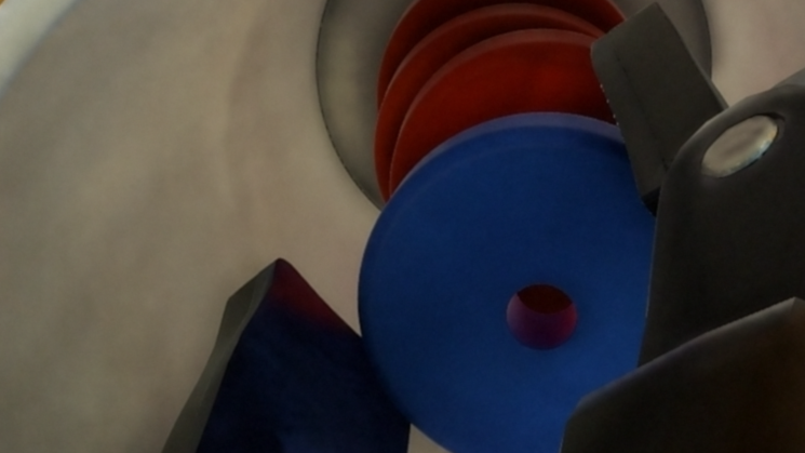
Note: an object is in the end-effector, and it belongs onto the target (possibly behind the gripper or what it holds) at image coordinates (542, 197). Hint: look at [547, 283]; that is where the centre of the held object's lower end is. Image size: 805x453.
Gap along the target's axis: 19.4 mm
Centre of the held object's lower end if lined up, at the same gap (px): [547, 263]
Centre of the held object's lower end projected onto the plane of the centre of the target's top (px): [542, 214]

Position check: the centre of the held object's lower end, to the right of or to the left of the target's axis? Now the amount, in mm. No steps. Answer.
Left, 0.2 mm

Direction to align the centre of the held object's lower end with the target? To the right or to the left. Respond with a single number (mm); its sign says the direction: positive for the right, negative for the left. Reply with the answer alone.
0.2

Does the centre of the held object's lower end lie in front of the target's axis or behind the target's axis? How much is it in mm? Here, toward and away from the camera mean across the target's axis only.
Behind, 2.2 mm

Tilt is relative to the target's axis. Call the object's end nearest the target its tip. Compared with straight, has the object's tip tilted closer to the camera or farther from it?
Farther from the camera.

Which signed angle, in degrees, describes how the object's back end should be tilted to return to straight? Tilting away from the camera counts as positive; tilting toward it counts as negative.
+6°

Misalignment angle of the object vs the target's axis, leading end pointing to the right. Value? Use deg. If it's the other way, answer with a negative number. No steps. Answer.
5

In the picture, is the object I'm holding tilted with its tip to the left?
No
